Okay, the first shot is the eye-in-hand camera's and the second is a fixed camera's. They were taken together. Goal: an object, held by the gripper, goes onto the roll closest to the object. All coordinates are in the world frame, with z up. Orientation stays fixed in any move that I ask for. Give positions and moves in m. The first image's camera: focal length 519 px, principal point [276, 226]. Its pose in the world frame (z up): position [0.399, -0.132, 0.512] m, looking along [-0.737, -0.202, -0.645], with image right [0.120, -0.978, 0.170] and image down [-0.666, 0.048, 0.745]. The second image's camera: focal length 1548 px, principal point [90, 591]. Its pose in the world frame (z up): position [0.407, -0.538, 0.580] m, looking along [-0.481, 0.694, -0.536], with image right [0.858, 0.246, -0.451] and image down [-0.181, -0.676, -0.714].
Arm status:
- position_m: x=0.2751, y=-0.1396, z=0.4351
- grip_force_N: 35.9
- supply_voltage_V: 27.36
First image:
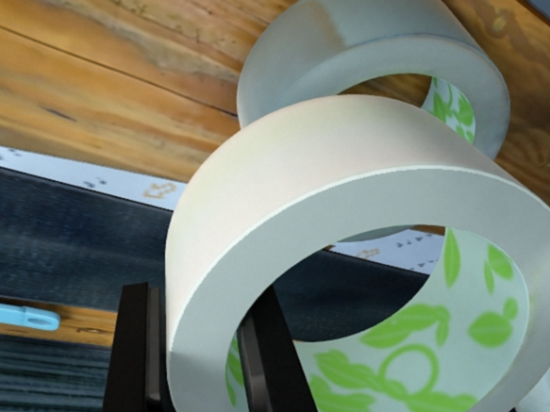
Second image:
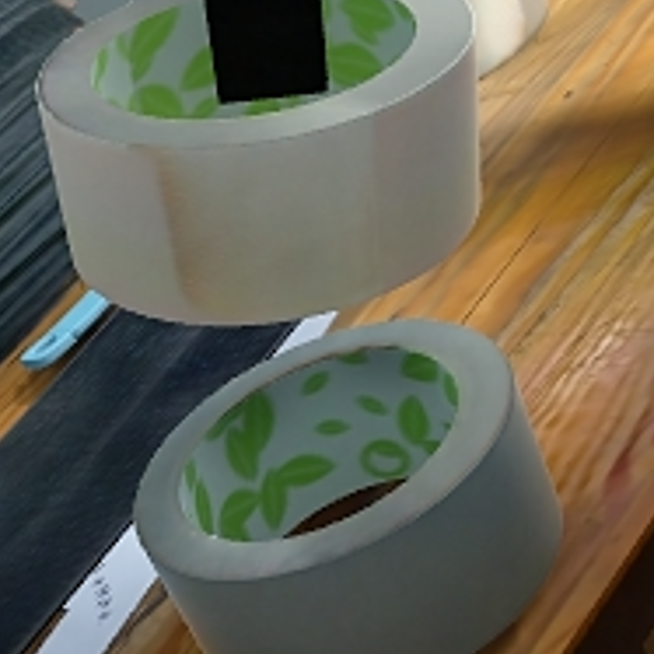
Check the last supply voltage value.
27.36 V
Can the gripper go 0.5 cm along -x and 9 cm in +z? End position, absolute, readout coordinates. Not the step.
x=0.2701, y=-0.1396, z=0.5251
